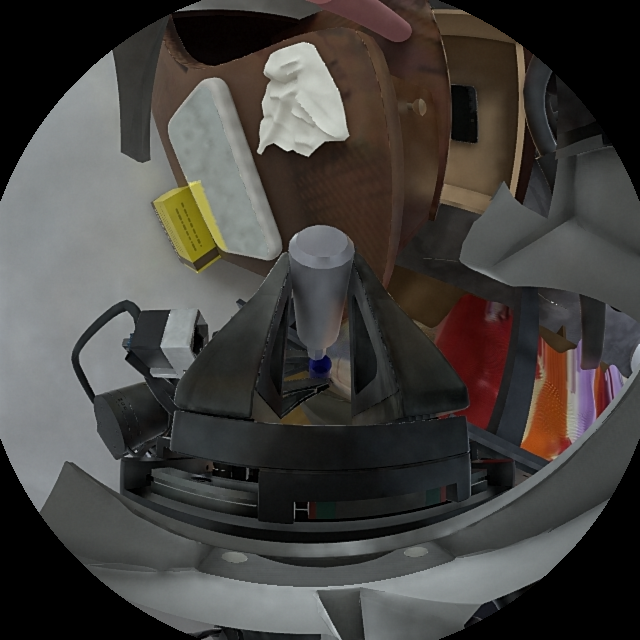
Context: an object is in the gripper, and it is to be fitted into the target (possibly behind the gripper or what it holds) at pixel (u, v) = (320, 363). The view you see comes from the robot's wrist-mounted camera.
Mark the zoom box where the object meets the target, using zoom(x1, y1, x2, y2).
zoom(260, 280, 360, 380)
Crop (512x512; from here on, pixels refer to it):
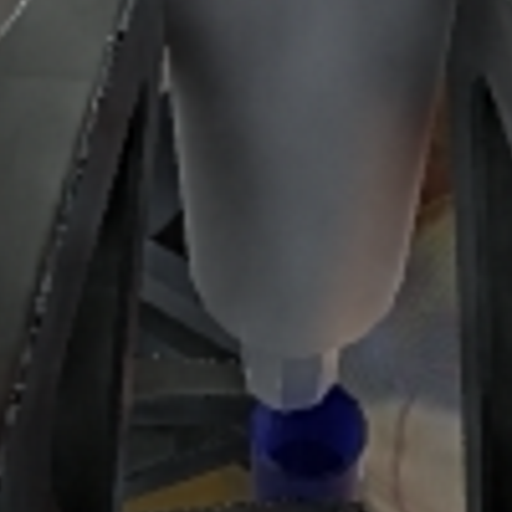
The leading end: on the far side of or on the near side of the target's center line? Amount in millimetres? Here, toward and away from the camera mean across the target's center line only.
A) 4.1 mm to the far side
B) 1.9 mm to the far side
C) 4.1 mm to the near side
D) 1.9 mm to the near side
A
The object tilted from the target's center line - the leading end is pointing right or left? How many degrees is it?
0°
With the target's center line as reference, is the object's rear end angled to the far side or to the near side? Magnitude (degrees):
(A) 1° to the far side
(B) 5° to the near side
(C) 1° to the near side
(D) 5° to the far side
B
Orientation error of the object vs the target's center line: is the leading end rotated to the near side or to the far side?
Far side
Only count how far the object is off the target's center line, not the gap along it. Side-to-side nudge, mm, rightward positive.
3.5 mm
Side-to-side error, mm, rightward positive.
-3.5 mm
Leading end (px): (289, 368)
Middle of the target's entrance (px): (308, 429)
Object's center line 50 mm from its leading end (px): (296, 180)
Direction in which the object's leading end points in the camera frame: [-0.03, 0.53, 0.85]
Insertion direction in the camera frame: [-0.03, 0.60, 0.80]
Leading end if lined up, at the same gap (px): (311, 395)
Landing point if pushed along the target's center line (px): (287, 403)
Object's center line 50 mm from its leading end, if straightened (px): (298, 150)
